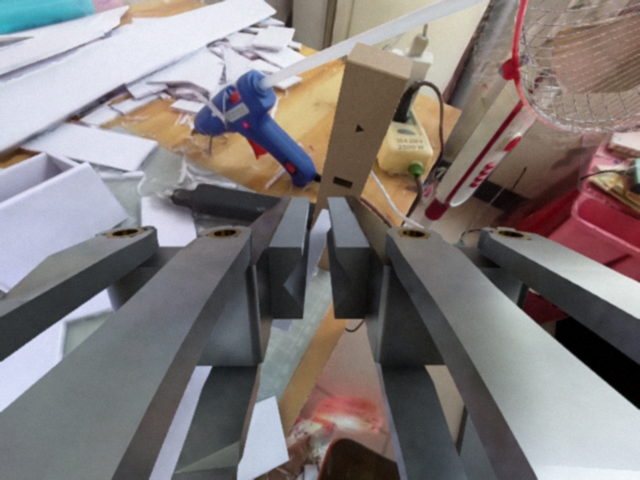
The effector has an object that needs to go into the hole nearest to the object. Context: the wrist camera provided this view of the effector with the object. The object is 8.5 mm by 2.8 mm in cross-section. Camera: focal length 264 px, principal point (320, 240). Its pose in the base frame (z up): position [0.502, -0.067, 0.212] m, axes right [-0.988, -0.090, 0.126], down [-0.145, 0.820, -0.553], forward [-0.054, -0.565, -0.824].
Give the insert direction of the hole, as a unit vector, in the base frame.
[-0.21, -0.98, 0.00]
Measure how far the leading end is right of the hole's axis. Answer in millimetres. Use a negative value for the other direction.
-0.6
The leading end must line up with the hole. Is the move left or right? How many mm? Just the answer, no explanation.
right, 0.6 mm
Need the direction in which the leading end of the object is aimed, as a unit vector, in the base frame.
[-0.24, -0.96, -0.13]
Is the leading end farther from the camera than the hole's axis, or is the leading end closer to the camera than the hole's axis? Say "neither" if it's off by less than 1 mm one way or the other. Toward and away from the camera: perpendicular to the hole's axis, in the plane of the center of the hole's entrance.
farther
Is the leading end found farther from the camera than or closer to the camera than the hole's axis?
farther
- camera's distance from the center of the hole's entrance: 14.6 cm
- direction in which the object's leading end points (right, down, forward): [0.30, -0.68, 0.66]
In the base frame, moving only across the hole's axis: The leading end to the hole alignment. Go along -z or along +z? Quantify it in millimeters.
+z, 4.2 mm
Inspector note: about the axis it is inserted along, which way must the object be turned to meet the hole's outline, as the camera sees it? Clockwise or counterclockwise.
clockwise
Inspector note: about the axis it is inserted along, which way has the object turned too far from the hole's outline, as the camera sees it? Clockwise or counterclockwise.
counterclockwise
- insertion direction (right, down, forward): [0.29, -0.77, 0.56]
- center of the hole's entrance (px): (342, 182)
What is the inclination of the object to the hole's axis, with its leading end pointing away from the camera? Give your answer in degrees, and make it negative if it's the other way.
7.4
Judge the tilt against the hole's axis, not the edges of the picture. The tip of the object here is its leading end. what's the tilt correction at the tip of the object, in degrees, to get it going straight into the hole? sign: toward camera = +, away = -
+7.4°
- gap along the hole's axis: 19.1 mm
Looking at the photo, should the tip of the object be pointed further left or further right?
It should be pointed further left.
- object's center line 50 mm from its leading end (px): (293, 291)
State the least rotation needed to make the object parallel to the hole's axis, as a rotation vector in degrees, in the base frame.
[-7, 2, 2]
